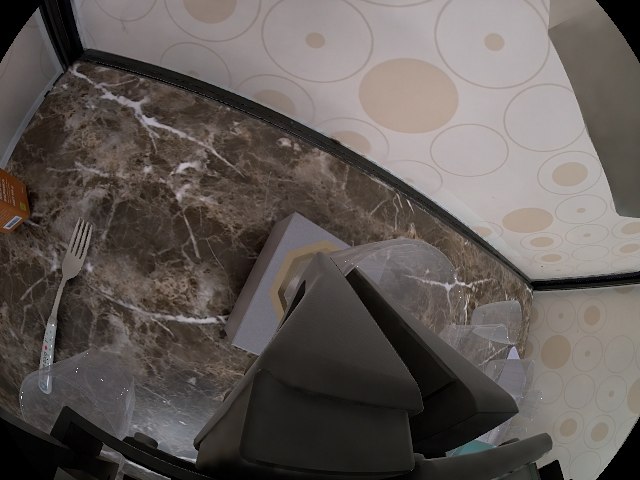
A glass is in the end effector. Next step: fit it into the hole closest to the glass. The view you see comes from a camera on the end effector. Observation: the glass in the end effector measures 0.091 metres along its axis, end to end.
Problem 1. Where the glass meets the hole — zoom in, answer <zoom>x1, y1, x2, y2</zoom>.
<zoom>250, 220, 430, 400</zoom>
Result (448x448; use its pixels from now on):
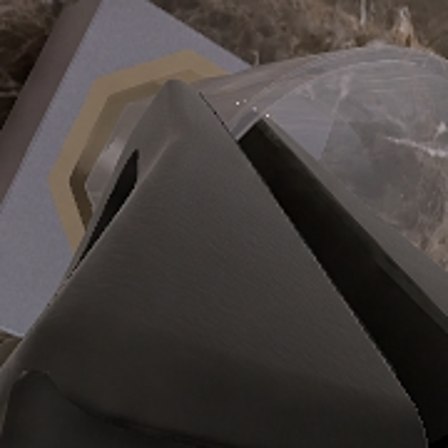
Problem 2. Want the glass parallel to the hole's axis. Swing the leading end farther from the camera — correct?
No
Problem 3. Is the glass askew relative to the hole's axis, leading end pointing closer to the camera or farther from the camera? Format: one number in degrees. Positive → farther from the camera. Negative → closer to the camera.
6
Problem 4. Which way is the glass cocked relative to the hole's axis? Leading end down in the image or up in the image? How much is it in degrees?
Up, 9°
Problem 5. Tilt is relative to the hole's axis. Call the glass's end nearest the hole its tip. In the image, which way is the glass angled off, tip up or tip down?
Tip up
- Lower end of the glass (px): [194, 189]
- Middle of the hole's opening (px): [182, 185]
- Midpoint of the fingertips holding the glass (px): [201, 130]
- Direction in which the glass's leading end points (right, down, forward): [-0.31, 0.00, 0.95]
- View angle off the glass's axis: 24°
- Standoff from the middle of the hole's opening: 8.8 mm
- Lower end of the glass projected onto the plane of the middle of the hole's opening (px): [181, 187]
